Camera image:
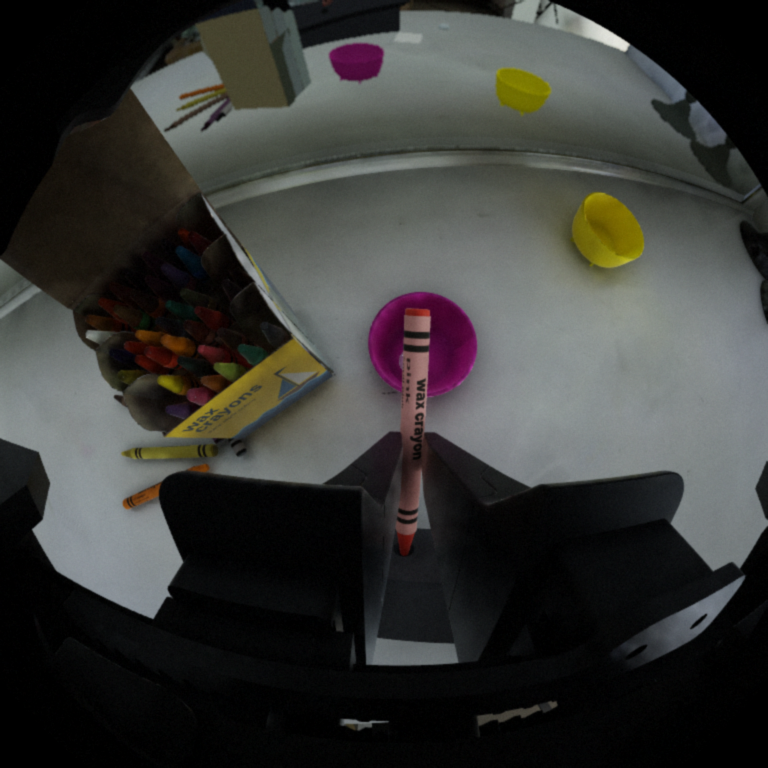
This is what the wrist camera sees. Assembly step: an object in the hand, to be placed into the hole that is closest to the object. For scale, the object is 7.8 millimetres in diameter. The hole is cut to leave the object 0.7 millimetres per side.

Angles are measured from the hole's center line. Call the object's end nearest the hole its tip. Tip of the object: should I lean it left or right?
Right.
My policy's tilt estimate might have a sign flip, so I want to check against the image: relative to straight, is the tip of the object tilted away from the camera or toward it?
The tip is tilted toward the camera.
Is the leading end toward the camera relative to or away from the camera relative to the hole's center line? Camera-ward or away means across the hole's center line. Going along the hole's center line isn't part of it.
toward
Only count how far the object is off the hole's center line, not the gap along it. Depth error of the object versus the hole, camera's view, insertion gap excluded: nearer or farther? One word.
nearer
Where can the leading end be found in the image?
(404, 553)
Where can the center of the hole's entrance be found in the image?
(403, 548)
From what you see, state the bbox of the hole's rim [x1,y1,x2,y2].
[393, 541, 414, 556]
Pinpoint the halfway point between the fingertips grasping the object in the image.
(408, 447)
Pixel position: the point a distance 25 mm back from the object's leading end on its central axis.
(407, 503)
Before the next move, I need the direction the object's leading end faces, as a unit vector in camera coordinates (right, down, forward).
[-0.02, 0.97, 0.24]
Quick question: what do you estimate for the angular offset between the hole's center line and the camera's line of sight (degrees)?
43
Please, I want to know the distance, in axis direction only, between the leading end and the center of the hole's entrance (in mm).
6.2
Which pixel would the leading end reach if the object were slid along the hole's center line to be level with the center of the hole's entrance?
(403, 563)
